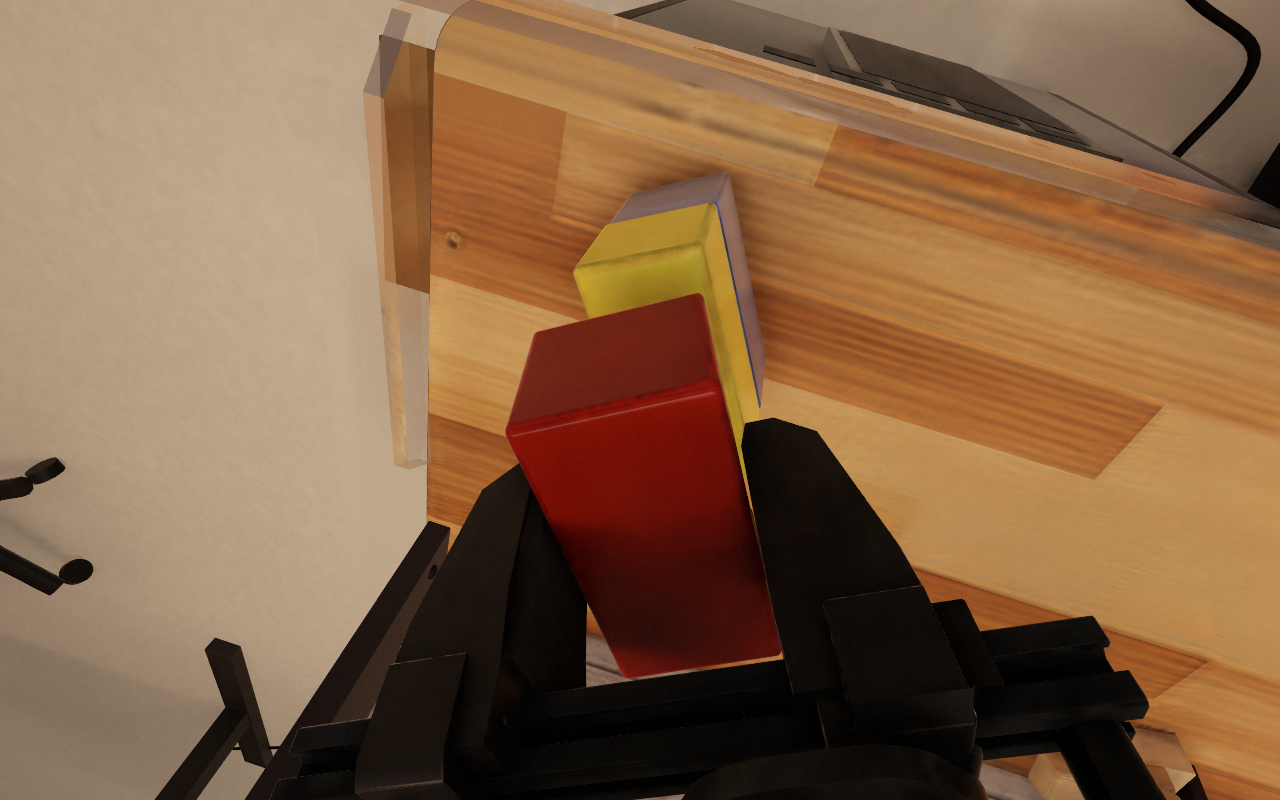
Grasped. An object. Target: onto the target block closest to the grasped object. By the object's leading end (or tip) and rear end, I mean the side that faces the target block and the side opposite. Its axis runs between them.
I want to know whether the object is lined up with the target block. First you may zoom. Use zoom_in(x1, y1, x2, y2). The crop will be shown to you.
zoom_in(330, 70, 930, 670)
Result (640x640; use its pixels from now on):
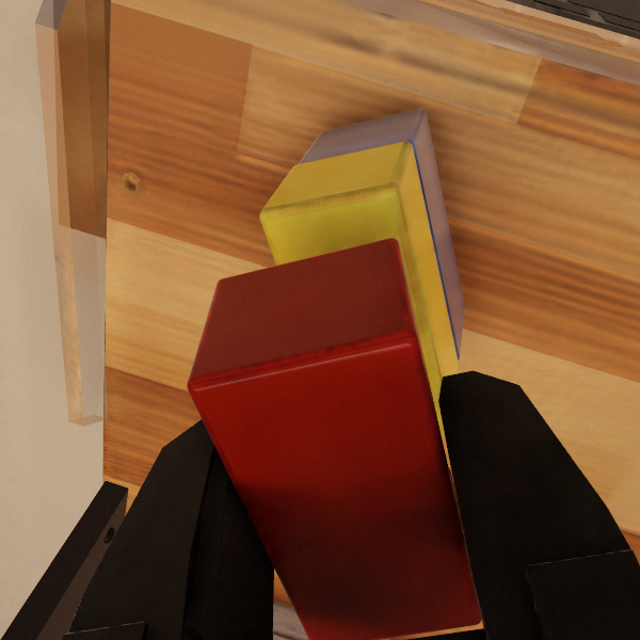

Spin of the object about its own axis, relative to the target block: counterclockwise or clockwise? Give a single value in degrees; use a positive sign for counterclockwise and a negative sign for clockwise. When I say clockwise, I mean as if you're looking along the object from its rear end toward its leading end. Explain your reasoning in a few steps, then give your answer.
Across its leading end, its midline runs from x=272, y=416 to x=431, y=384
Matched to the target block, that would run from x=272, y=417 to x=430, y=382
So it's rolled about 1° clockwise
Answer: -1

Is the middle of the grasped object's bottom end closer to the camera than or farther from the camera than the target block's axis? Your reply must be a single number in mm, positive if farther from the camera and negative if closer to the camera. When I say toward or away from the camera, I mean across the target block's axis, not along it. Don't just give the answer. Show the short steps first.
Leading end at x=350, y=400, target block at x=362, y=333
Gap along the axis ≈ 22.7 mm
Pushed straight on, it lands at x=369, y=333
Its miss has a component of 2.1 px closer to the camera
Scale that way ≈ 3.96 px/mm
Offset = 2.1 / 3.96 = 0.5 mm
Answer: -0.5

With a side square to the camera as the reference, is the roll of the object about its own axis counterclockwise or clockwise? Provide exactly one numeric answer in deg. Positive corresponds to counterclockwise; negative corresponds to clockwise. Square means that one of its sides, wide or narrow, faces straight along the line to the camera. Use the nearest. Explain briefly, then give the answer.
Across its leading end, its midline runs from x=272, y=416 to x=431, y=384
Square to the camera, that would run from x=269, y=403 to x=432, y=397
So it's rolled about 12° counterclockwise
Answer: 12

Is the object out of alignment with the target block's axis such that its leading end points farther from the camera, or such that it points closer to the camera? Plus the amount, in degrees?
farther, 3 deg

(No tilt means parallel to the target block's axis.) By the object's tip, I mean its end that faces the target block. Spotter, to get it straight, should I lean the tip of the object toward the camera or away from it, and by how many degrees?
Toward the camera, 3°

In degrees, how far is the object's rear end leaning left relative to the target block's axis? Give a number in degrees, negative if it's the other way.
-11
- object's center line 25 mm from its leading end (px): x=354, y=504
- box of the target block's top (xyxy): [254, 185, 454, 445]
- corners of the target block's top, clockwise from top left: x=254, y=213, x=397, y=185, x=454, y=436, x=336, y=445
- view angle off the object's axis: 38 deg
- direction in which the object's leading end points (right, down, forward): [0.00, -0.56, 0.83]
